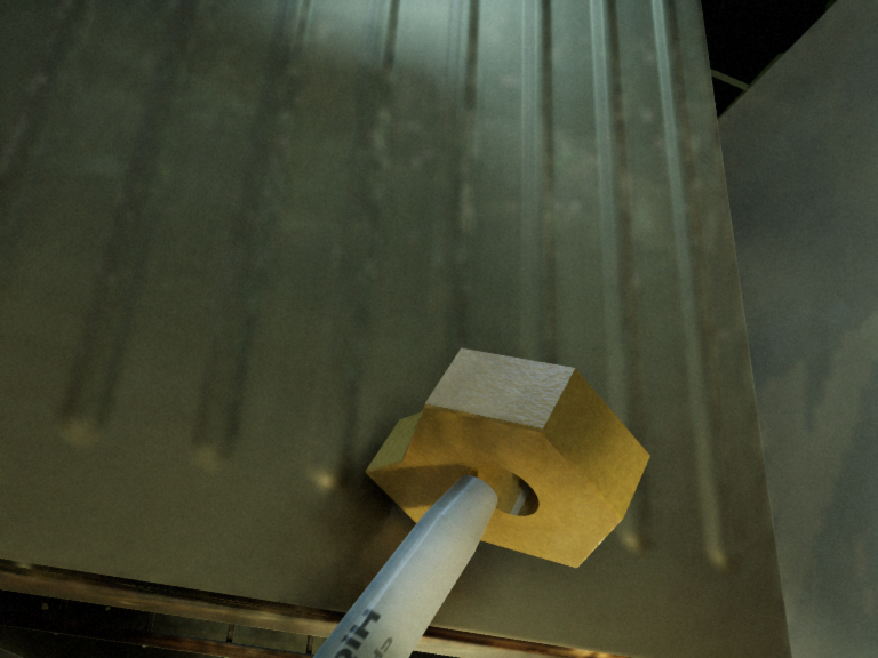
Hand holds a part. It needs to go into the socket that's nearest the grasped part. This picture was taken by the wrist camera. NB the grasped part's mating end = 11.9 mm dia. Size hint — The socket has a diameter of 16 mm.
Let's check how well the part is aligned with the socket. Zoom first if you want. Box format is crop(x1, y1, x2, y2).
crop(320, 358, 620, 658)
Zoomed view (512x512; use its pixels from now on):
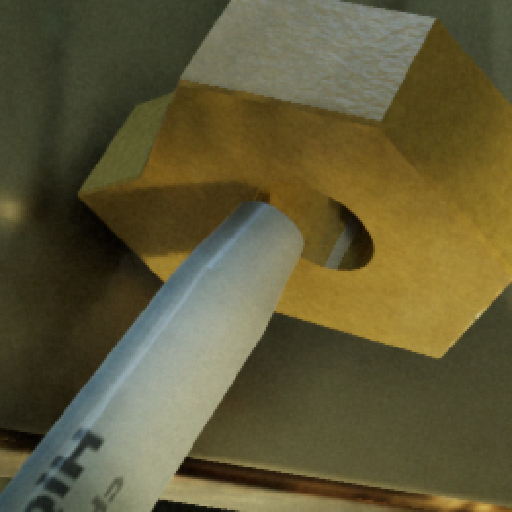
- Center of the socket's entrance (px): [313, 227]
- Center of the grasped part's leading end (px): [271, 226]
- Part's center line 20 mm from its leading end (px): [181, 354]
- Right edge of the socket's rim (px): [371, 260]
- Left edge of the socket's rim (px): [255, 194]
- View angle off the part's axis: 61°
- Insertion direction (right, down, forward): [0.45, -0.66, 0.60]
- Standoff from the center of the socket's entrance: 4.0 mm
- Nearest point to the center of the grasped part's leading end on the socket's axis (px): [299, 252]
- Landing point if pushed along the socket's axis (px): [285, 201]

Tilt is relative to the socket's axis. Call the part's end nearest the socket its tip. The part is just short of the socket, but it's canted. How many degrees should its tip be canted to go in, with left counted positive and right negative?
+5°

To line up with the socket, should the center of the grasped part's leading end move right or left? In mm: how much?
4.4 mm right

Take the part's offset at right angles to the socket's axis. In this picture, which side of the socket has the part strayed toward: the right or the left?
It has strayed toward the left.

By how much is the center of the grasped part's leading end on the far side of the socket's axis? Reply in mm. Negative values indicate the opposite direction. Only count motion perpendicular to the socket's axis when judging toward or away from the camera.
-2.0
